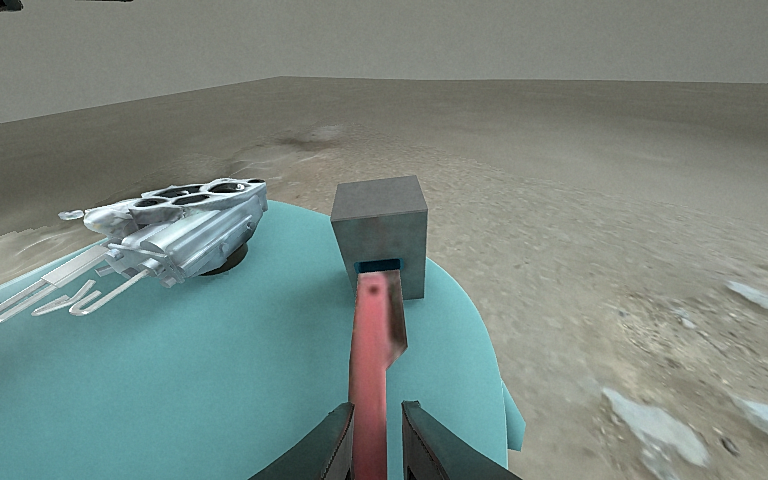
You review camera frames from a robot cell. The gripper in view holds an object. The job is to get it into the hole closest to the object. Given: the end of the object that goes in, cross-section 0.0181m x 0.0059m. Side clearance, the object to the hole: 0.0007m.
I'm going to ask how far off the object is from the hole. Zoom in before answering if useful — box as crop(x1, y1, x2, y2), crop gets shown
crop(260, 210, 530, 480)
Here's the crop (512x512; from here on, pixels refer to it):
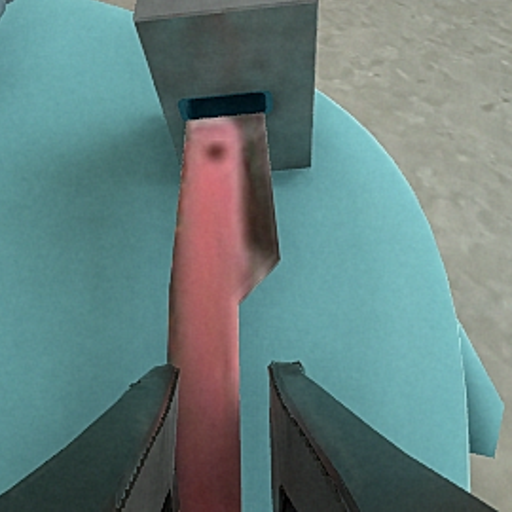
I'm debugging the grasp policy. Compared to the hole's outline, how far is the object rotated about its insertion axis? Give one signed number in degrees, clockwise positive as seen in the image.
4°
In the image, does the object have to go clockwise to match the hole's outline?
No.
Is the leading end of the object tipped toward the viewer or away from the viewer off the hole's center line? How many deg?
toward, 7°
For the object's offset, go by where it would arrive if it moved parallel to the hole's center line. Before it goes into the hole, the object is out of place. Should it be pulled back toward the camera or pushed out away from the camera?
Pushed out
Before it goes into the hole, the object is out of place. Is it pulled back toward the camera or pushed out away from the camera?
Pulled back
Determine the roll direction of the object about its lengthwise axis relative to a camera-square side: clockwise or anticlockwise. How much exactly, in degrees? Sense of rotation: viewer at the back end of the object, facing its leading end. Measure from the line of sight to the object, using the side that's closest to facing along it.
anticlockwise, 1°
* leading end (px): (225, 119)
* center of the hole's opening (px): (225, 106)
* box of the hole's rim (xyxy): [182, 91, 267, 120]
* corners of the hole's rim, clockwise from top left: (182, 100), (265, 91), (267, 112), (187, 120)
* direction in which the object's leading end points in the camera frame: [-0.04, -0.75, 0.66]
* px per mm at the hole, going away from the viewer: 2.8
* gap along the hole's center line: 5 mm
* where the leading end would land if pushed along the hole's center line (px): (224, 101)
